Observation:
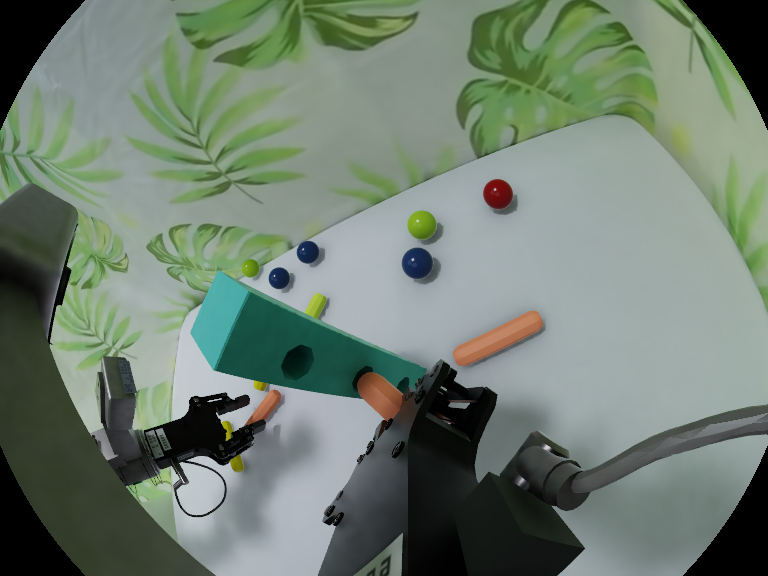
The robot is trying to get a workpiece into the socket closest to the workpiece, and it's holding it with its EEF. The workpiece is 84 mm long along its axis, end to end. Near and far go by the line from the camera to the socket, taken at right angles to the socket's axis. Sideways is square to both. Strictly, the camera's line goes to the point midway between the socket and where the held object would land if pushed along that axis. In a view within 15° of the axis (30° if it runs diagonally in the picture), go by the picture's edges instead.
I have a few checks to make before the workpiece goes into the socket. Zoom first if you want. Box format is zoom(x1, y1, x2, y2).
zoom(330, 330, 430, 430)
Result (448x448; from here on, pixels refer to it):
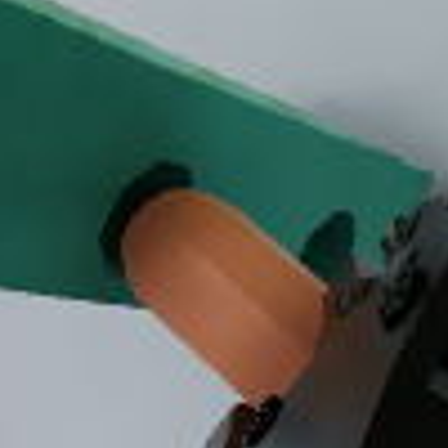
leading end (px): x=155, y=223
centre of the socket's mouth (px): x=148, y=221
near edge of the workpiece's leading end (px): x=133, y=211
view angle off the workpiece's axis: 62°
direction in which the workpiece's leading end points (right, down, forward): [-0.68, -0.43, 0.59]
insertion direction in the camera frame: [-0.76, -0.26, 0.60]
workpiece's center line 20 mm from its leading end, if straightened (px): x=256, y=284
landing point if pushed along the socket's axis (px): x=143, y=216
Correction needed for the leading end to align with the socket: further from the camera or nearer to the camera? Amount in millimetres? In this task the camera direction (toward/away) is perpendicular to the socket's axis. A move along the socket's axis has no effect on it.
2 mm further
